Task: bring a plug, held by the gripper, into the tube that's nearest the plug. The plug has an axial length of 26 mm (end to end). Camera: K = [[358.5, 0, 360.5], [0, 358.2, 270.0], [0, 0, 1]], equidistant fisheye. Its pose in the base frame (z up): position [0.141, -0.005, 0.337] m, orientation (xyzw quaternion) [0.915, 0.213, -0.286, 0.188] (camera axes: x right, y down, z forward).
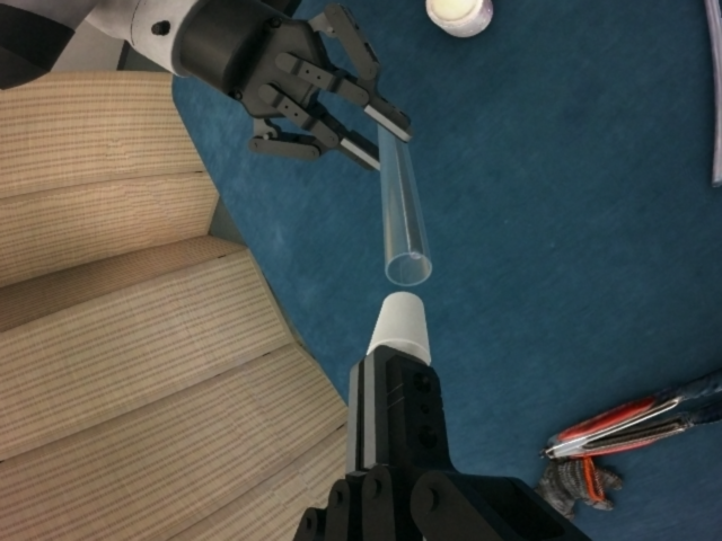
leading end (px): [403, 305]
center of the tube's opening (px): [408, 270]
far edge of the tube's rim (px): [410, 284]
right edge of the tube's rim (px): [429, 268]
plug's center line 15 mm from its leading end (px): [400, 335]
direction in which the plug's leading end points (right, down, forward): [0.15, -0.62, 0.77]
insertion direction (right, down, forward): [0.02, -0.70, 0.72]
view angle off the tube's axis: 45 degrees
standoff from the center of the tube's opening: 27.4 mm
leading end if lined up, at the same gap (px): [413, 319]
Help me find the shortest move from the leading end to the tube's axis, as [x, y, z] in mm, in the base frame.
[4.1, -6.4, -6.0]
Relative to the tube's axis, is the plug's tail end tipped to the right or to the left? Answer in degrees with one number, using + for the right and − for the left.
-6
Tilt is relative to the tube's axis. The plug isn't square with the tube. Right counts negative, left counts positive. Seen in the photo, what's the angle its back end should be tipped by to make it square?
-6°
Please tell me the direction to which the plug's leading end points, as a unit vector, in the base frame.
[-0.54, 0.21, -0.81]
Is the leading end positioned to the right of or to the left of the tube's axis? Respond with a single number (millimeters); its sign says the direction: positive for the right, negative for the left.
-3.6
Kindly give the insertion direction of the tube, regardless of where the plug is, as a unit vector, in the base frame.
[-0.65, 0.26, -0.72]
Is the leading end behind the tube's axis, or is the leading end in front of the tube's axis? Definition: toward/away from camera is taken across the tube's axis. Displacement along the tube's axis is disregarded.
in front
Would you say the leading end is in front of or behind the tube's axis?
in front
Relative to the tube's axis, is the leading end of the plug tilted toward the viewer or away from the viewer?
away
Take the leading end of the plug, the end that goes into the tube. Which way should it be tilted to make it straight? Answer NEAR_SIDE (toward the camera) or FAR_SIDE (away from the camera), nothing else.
NEAR_SIDE
